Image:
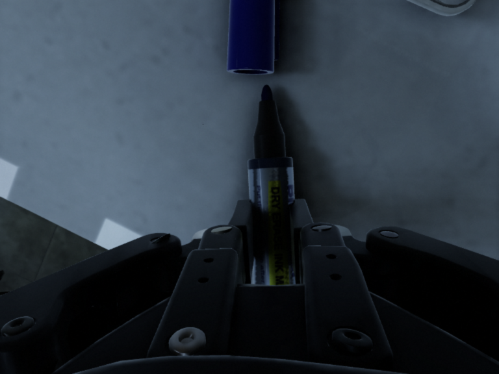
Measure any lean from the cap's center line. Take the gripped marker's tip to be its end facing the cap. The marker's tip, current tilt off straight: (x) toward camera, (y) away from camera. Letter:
y

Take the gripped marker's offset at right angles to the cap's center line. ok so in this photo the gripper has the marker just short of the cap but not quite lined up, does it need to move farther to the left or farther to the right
farther to the left

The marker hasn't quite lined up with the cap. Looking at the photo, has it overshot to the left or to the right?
It has overshot to the right.

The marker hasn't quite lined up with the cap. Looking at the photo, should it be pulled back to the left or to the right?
It should be pulled back to the left.

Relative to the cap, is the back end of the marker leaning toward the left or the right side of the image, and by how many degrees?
Toward the right side, 4.6 degrees

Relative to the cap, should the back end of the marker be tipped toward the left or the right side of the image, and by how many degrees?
Toward the left side, 4.6 degrees
